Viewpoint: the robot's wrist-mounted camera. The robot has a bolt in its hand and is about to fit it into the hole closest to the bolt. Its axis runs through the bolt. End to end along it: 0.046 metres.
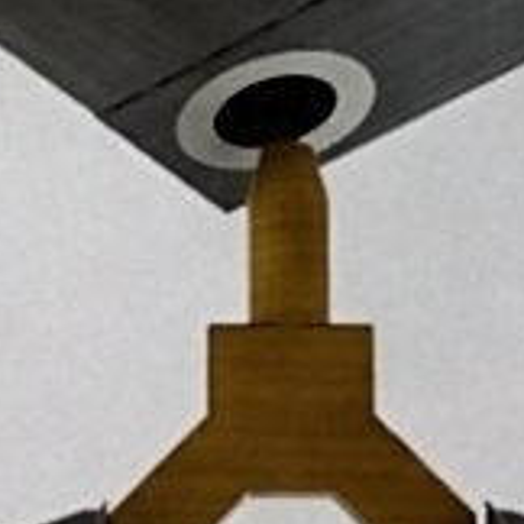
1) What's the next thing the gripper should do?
Swing the bolt's back end 15° right and 19° toward the camera, pivoting on its leading end. Then slide it straight in.
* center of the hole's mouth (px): (275, 111)
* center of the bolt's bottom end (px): (287, 143)
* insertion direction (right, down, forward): [-0.22, -0.81, 0.55]
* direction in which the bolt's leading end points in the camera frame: [0.00, -0.97, 0.22]
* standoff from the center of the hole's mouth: 3.0 mm
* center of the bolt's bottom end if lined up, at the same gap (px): (285, 144)
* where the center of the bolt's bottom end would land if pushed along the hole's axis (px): (277, 110)
